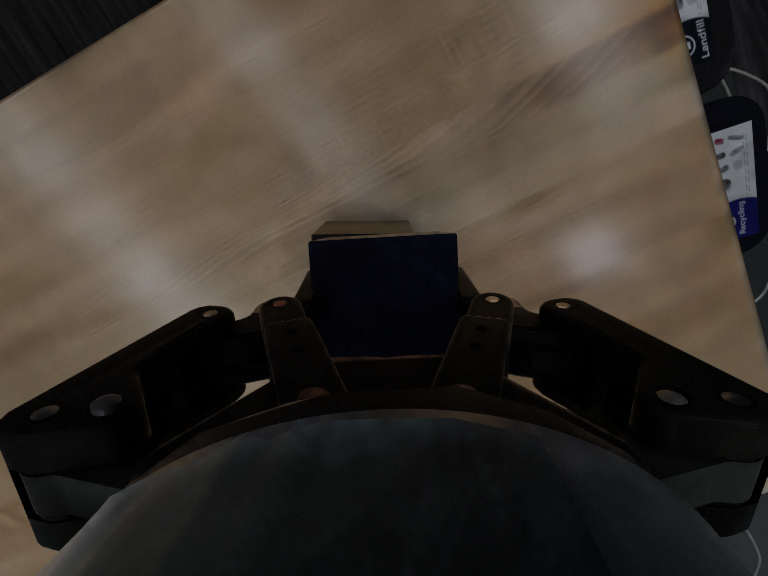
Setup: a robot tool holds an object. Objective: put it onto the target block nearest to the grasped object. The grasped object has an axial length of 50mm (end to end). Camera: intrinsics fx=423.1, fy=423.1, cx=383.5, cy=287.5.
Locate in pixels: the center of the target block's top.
[364, 284]

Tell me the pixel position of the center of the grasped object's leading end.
[385, 288]

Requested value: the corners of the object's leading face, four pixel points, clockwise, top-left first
[327, 237], [438, 231], [442, 338], [335, 344]

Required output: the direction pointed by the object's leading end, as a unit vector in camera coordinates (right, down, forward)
[0.00, -0.15, 0.99]

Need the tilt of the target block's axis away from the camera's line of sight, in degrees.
16°

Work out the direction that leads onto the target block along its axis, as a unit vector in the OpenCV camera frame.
[0.01, -0.28, 0.96]

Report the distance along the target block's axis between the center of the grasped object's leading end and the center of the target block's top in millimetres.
81 mm

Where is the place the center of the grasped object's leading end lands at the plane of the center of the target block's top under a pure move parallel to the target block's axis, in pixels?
[386, 253]

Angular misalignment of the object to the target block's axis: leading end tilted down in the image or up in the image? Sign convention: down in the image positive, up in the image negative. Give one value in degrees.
8

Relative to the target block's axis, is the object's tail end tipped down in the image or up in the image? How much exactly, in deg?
up, 8°

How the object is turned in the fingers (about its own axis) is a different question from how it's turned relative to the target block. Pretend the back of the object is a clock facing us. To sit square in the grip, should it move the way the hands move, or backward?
It should move the way the hands move, 2°.

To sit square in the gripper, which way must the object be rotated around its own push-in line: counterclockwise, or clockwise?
It must be rotated clockwise, by 2 degrees.

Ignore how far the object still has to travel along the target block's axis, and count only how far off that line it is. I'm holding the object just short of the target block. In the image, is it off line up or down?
up

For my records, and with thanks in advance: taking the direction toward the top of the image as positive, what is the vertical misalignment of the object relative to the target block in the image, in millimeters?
+21 mm

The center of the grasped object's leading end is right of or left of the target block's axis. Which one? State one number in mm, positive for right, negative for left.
15

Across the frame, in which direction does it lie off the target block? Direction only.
right

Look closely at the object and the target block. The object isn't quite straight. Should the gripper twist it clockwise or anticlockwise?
clockwise
